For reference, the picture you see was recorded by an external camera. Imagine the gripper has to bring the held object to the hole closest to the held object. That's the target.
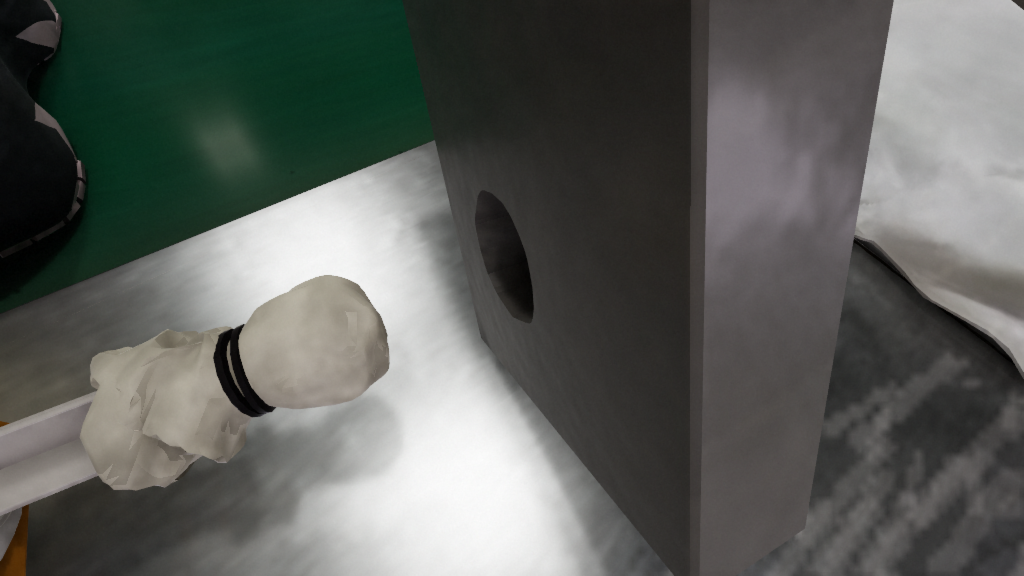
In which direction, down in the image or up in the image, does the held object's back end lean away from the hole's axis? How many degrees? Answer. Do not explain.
down, 3 degrees
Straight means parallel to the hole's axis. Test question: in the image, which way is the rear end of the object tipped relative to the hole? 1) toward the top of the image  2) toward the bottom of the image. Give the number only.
2
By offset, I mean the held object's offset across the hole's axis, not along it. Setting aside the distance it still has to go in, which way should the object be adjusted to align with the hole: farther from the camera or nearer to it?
Farther
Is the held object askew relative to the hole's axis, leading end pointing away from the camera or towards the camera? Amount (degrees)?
towards, 7 degrees
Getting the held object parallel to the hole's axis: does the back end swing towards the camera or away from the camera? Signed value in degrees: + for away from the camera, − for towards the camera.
-7
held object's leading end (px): (382, 322)
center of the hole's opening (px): (502, 259)
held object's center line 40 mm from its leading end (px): (109, 429)
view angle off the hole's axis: 72 degrees
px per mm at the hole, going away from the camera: 1.7
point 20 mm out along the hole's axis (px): (394, 294)
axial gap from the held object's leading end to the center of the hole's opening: 23 mm
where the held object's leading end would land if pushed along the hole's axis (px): (514, 276)
